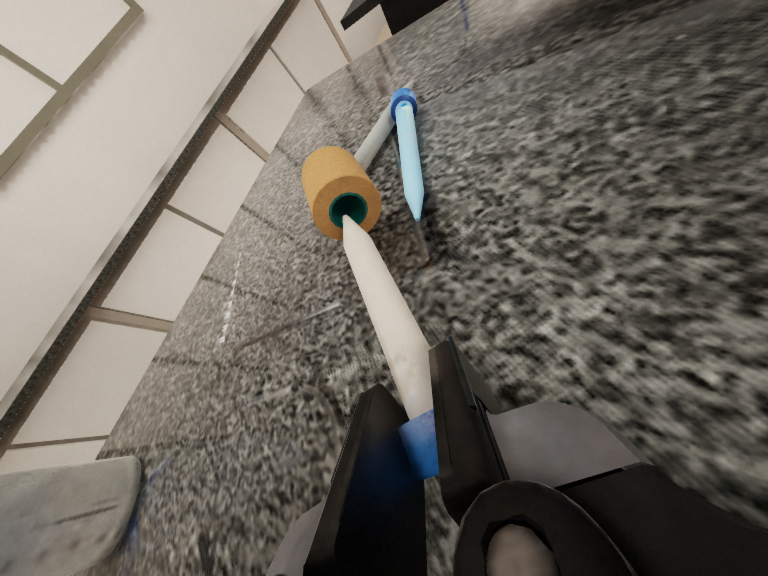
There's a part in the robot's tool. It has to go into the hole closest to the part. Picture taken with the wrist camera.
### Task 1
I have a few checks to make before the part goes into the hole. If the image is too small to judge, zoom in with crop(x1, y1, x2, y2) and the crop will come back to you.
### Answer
crop(290, 170, 410, 290)
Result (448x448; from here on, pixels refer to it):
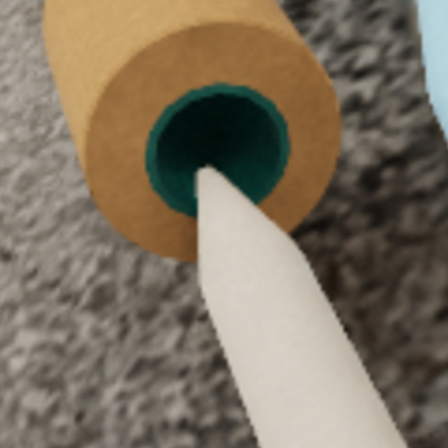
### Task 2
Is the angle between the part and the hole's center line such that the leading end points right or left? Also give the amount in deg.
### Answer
Right, 0.3 deg
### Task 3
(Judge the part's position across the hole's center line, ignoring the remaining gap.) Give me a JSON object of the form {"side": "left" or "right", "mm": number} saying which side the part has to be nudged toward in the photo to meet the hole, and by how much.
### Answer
{"side": "right", "mm": 2.7}
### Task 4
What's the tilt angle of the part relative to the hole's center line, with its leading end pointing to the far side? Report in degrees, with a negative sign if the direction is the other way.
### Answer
-0.6
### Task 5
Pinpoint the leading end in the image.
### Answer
(207,176)
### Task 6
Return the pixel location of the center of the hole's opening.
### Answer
(219,155)
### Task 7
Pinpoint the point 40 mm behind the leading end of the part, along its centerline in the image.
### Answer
(300,378)
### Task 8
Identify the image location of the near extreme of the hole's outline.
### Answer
(193,99)
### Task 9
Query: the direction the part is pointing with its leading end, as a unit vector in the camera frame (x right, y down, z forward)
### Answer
[-0.35, -0.74, 0.57]
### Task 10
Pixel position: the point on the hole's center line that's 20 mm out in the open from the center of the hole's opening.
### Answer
(261,240)
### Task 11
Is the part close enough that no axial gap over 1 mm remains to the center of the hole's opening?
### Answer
No
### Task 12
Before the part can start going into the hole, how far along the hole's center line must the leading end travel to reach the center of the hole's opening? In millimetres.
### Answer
2.9 mm
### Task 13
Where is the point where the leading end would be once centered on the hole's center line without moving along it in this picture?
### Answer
(225,167)
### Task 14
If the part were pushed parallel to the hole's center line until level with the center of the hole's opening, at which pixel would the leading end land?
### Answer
(202,164)
